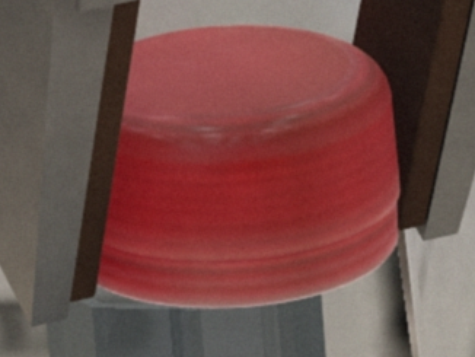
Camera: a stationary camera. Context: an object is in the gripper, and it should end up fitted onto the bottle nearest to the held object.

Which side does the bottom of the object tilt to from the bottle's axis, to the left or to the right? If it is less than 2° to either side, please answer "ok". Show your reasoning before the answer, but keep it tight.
Bottom at (235, 246)
10 mm back along its center line: (229, 150)
If it were straight, that would be at (227, 148)
The difference has a component of 1.8 px to the right
At about 10.38 px/mm, that's 1.8 / 10.38 = 0.2 mm
Its upper end leans asin(0.2 / 10) = 1° that way, so its bottom points to the left
Final answer: ok
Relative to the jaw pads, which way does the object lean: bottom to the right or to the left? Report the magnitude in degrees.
0°
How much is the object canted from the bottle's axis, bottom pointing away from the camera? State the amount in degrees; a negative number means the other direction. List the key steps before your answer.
Bottom at (235, 246)
10 mm back along its center line: (229, 150)
If it were straight, that would be at (227, 148)
The difference has a component of 2.1 px nearer to the camera
At about 3.02 px/mm, that's 2.1 / 3.02 = 0.7 mm
Its upper end leans asin(0.7 / 10) = 4° that way, so its bottom points further from the camera
Final answer: 4
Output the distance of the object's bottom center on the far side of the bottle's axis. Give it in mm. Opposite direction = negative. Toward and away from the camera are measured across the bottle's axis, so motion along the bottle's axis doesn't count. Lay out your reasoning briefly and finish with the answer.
Bottom at (235, 246), bottle at (180, 267)
Gap along the axis ≈ 2.9 mm
Pushed straight on, it lands at (237, 275)
Its miss has a component of 12.2 px nearer to the camera
Scale that way ≈ 3.18 px/mm
Offset = 12.2 / 3.18 = 3.8 mm
Final answer: -3.8
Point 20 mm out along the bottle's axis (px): (164, 71)
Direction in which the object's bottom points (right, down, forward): [0.06, 0.92, 0.40]
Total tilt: 4°
